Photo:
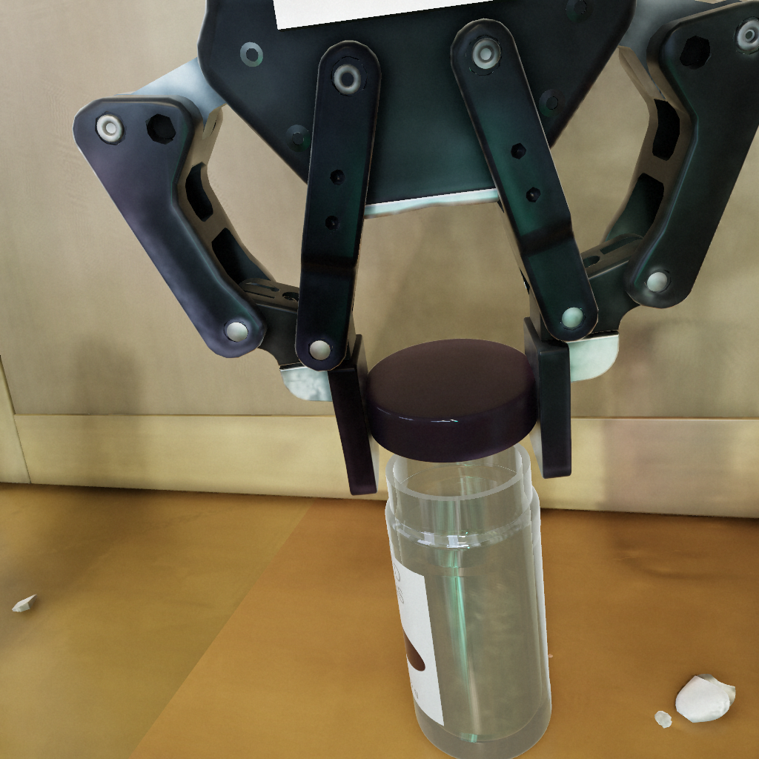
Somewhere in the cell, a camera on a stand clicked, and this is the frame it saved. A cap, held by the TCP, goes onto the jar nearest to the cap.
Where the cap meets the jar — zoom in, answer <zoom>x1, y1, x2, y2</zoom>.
<zoom>320, 290, 630, 600</zoom>
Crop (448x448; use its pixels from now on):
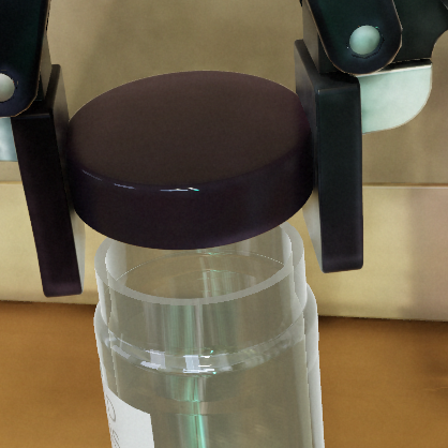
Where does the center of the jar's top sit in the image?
(197, 250)
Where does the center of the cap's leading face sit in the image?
(190, 180)
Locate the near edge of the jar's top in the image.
(203, 305)
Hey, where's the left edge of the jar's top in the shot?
(93, 259)
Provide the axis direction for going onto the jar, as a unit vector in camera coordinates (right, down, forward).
[0.13, 0.93, 0.35]
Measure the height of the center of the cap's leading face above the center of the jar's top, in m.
0.013
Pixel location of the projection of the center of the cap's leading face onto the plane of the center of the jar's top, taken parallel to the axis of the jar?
(197, 245)
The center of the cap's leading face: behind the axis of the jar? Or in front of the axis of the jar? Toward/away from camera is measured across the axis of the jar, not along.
Behind
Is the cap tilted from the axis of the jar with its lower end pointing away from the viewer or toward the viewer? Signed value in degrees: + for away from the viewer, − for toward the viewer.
+7
